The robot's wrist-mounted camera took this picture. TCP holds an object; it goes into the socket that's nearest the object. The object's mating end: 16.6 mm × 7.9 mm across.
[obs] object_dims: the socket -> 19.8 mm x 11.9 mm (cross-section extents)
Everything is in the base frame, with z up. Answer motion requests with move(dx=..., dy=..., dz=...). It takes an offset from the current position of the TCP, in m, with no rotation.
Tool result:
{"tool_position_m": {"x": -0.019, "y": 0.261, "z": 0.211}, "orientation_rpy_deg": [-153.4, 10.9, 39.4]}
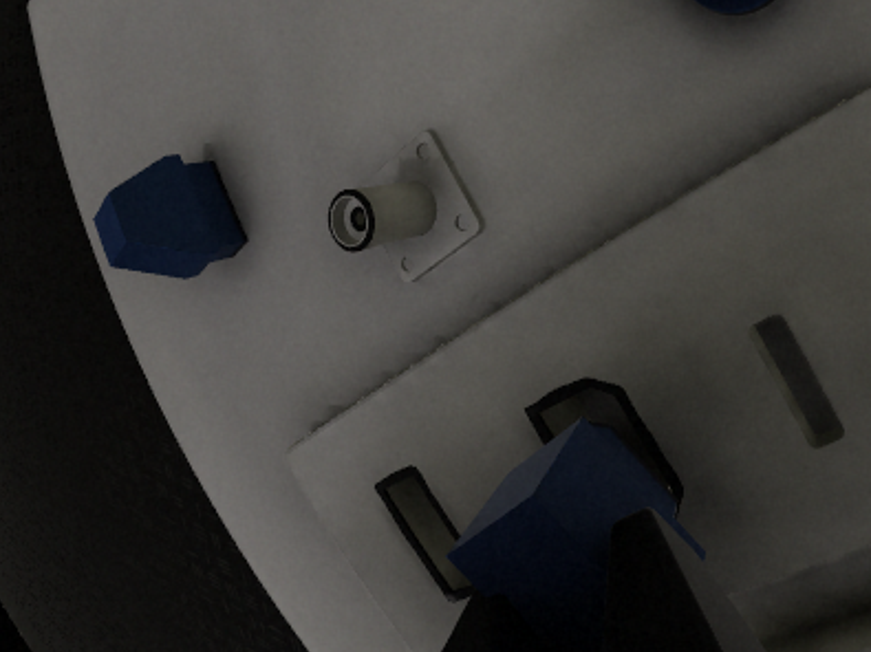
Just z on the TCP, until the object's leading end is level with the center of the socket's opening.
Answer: move(dx=0.000, dy=0.000, dz=-0.005)
